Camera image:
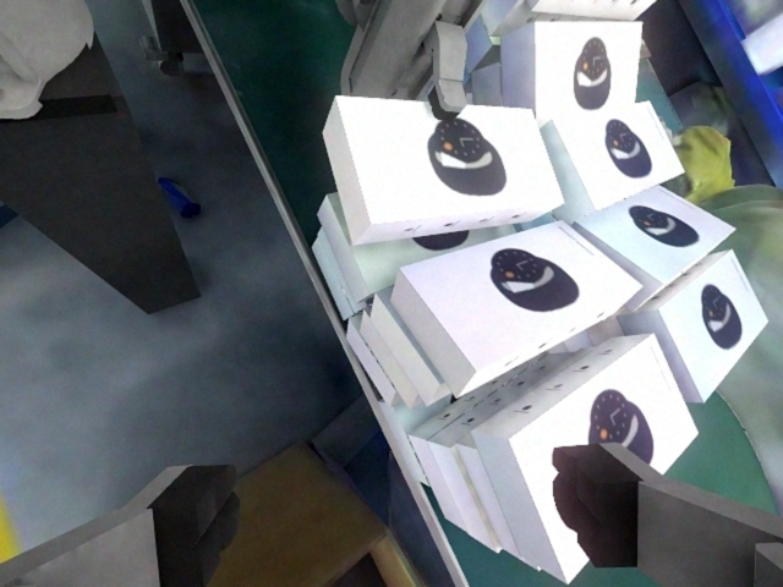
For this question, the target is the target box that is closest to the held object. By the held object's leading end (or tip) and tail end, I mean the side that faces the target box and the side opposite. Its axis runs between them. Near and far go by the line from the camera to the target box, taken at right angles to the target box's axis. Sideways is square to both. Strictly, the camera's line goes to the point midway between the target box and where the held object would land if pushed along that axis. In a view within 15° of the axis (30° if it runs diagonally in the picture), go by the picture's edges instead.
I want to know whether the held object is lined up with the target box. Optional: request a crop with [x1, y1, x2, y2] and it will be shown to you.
[170, 0, 600, 430]
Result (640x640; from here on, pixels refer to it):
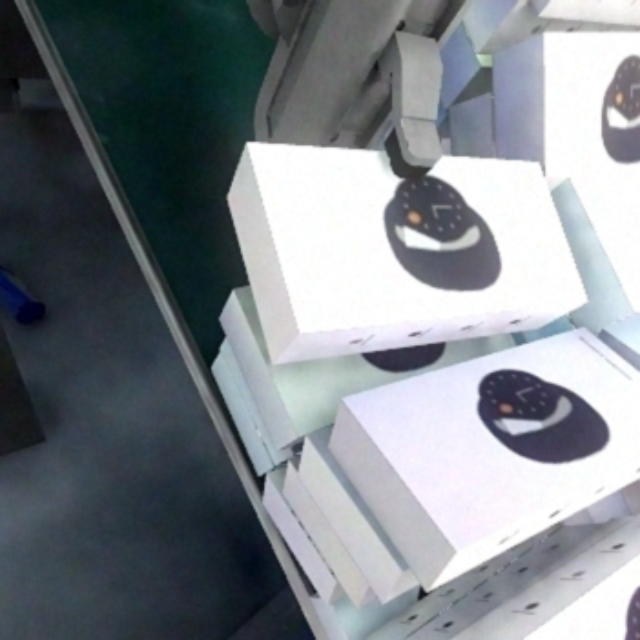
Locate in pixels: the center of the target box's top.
(393, 323)
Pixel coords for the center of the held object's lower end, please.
(400, 271)
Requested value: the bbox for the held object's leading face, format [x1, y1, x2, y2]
[226, 197, 537, 365]
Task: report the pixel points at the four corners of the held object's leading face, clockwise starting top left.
(226, 197), (494, 202), (537, 329), (272, 365)
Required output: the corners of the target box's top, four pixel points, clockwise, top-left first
(232, 287), (466, 236), (519, 351), (298, 438)
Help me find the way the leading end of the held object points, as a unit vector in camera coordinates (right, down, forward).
[-0.40, 0.22, 0.89]
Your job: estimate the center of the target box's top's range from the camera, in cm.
29.2 cm
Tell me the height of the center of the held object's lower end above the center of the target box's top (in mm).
27.8
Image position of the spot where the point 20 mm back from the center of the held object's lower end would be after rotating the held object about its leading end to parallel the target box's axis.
(423, 249)
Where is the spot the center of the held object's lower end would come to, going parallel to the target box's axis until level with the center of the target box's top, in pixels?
(373, 297)
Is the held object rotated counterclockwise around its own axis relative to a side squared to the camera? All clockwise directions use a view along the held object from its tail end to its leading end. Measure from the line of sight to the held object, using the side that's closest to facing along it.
no
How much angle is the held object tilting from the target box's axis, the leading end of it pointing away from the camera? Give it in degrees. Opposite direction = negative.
0
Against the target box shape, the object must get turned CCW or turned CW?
CCW
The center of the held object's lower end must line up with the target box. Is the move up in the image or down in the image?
down
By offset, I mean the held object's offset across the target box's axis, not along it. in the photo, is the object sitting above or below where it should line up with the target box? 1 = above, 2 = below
1
